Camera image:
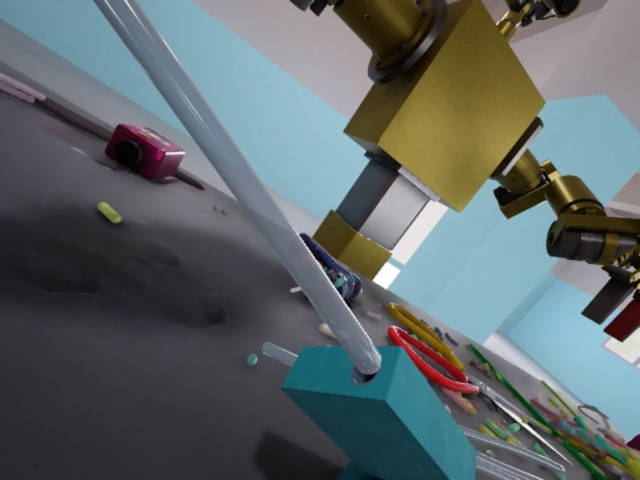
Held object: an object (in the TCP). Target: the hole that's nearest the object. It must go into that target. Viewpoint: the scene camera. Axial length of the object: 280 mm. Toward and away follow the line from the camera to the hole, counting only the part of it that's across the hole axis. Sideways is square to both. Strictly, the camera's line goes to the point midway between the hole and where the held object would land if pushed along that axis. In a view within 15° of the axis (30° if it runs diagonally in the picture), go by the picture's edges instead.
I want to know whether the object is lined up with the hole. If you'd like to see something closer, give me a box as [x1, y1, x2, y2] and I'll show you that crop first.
[270, 270, 420, 420]
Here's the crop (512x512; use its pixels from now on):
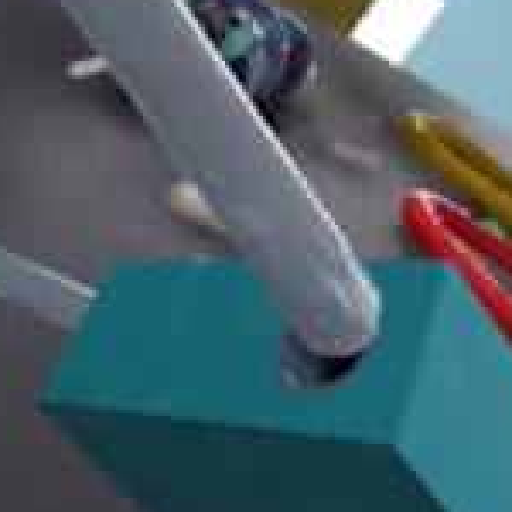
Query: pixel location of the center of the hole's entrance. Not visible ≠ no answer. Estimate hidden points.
(324, 339)
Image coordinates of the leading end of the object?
(355, 337)
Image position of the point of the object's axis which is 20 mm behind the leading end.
(215, 137)
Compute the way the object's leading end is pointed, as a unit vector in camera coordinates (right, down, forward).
[0.54, 0.81, 0.23]
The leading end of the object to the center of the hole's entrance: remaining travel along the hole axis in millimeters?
1 mm
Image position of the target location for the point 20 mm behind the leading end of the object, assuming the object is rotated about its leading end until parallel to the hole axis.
(215, 158)
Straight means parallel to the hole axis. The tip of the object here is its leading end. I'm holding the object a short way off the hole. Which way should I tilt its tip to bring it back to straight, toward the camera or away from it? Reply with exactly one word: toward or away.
away
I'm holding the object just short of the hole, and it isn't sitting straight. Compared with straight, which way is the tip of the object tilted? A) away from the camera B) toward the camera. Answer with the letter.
B
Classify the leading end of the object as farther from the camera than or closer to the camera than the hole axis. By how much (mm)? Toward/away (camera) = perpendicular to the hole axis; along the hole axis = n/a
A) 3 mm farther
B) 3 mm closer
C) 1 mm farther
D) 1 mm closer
B
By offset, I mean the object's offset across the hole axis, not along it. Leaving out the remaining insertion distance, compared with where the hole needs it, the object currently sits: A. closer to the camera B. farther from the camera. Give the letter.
A
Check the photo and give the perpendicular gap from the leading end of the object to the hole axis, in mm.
3 mm
